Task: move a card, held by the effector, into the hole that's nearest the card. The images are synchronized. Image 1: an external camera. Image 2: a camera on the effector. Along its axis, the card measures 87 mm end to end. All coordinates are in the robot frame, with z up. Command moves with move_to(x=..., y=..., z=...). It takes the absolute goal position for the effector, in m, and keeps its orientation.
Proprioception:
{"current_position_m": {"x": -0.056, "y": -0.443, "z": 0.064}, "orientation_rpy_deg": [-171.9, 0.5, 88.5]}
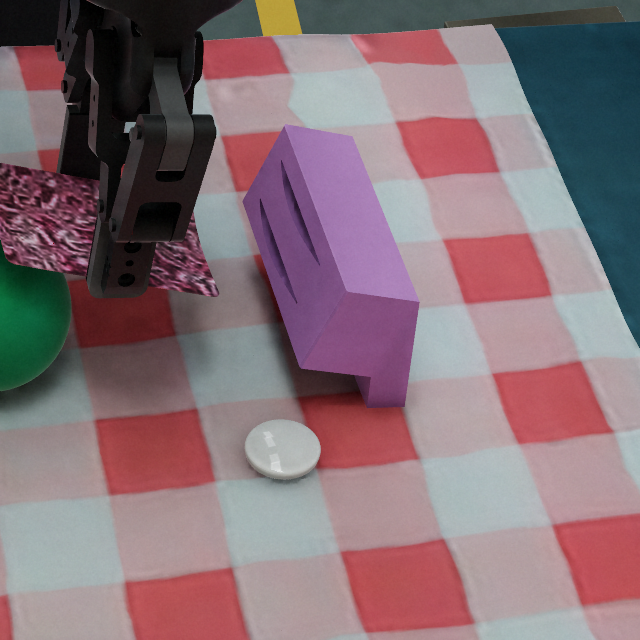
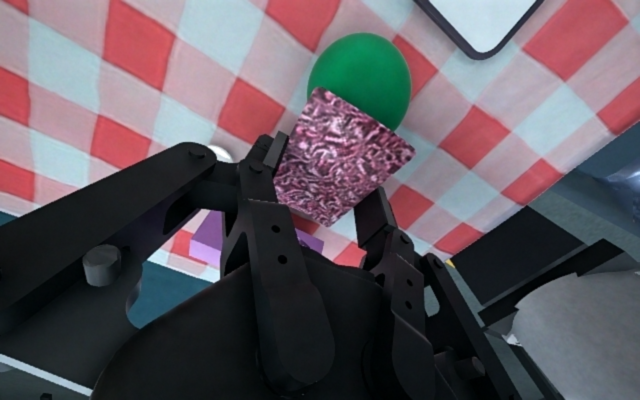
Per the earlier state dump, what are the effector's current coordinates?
{"x": -0.056, "y": -0.443, "z": 0.064}
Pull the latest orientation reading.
[-171.9, 0.5, 88.5]
